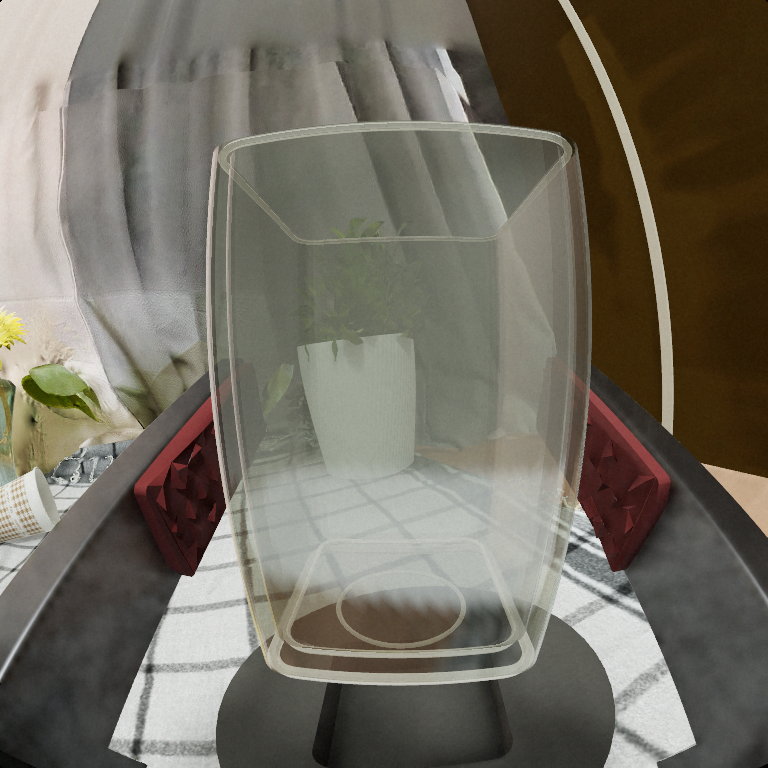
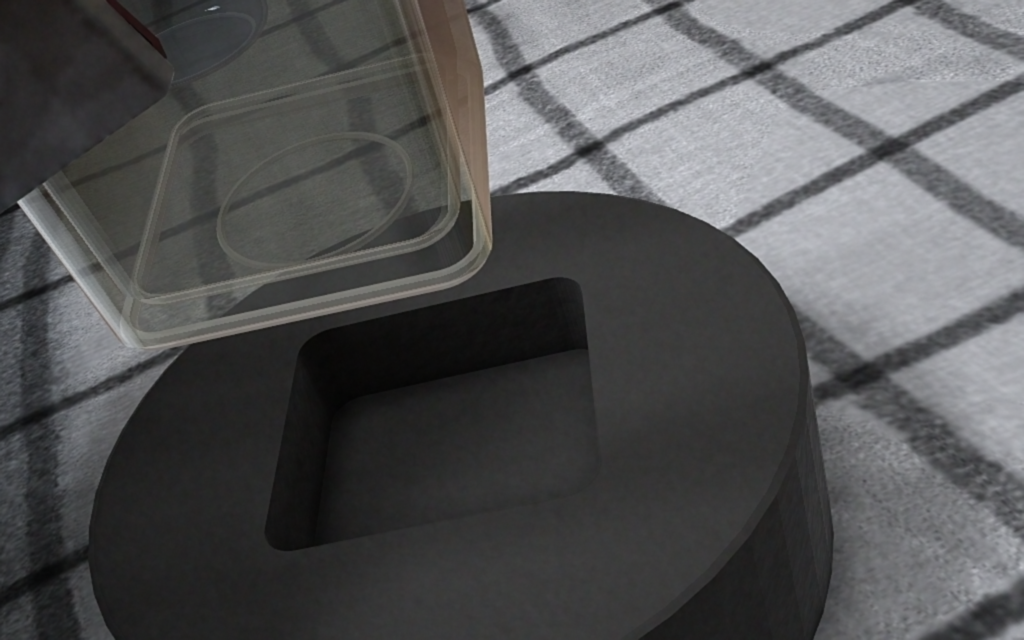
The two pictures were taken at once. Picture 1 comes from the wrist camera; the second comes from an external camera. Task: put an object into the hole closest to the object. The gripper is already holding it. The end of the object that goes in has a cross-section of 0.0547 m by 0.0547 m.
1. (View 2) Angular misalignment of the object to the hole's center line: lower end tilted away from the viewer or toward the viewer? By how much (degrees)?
away, 6 degrees

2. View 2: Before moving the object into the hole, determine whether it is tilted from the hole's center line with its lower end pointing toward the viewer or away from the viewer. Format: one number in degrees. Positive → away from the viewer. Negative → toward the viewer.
6

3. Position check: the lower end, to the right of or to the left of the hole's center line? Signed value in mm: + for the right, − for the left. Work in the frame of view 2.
-4.2

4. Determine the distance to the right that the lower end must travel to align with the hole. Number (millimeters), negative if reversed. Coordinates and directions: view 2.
4.2

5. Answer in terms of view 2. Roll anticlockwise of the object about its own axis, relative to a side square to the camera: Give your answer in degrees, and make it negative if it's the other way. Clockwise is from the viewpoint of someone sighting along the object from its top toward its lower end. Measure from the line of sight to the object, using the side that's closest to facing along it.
-19
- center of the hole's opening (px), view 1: (410, 696)
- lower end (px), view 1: (401, 605)
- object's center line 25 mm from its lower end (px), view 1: (401, 516)
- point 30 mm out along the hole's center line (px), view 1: (402, 635)
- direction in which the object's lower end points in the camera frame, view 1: [0.02, 1.00, 0.08]
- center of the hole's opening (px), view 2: (433, 402)
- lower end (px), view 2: (316, 200)
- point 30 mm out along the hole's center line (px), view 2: (375, 266)
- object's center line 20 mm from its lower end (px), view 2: (266, 90)
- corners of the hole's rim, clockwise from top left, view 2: (301, 335), (580, 271), (603, 488), (259, 557)
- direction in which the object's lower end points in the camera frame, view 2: [0.24, 0.69, 0.68]
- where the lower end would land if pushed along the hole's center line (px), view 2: (410, 411)
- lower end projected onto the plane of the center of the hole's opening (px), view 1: (414, 705)

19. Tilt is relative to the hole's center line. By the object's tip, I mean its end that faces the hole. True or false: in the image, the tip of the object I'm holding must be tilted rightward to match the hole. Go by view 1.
True

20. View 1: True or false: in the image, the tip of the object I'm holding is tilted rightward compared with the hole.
False
